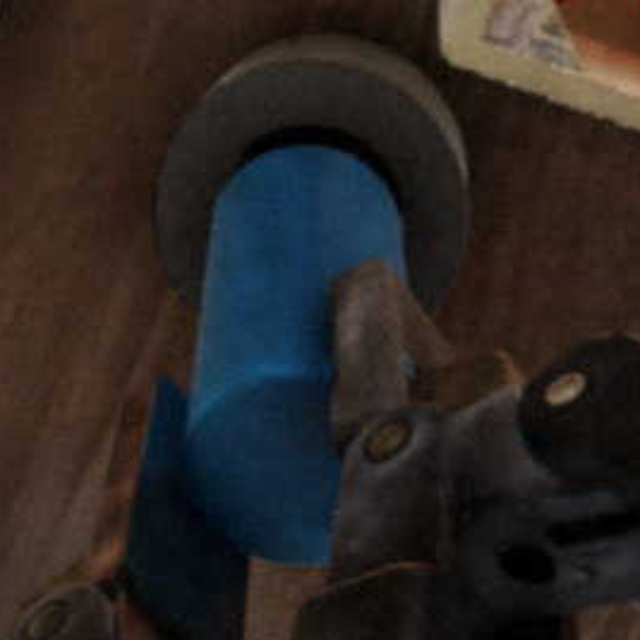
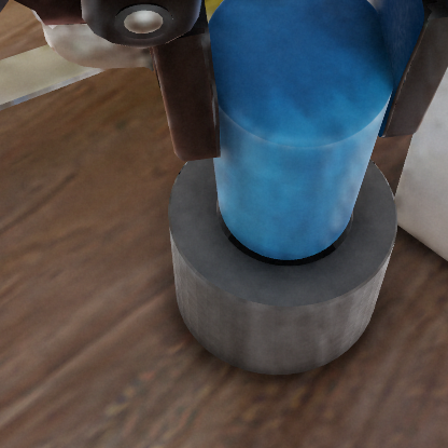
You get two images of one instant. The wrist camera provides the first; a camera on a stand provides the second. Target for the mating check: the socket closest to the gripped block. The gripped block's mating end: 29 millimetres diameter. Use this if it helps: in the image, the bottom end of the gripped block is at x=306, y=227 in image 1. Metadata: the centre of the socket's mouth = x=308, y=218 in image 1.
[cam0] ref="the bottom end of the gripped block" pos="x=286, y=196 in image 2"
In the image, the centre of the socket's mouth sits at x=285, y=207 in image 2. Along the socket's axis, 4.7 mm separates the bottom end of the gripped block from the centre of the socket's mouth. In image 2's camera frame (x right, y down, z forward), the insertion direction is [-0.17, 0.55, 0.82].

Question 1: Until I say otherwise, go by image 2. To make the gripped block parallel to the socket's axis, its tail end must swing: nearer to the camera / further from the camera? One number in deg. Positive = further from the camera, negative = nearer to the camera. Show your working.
If it were straight, the gripped block would be seen about 36° from end-on
It's seen about 21° from end-on
Its tail end leans 36 - 21 = 15° nearer to the camera, so its leading end points further from the camera
Answer: 15
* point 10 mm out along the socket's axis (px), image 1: x=303, y=234
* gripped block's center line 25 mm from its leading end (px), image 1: x=305, y=315
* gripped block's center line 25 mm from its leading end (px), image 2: x=291, y=149
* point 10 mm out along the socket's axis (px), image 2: x=288, y=180
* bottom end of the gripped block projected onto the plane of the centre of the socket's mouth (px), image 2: x=285, y=208
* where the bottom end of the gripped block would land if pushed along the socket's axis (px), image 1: x=308, y=219
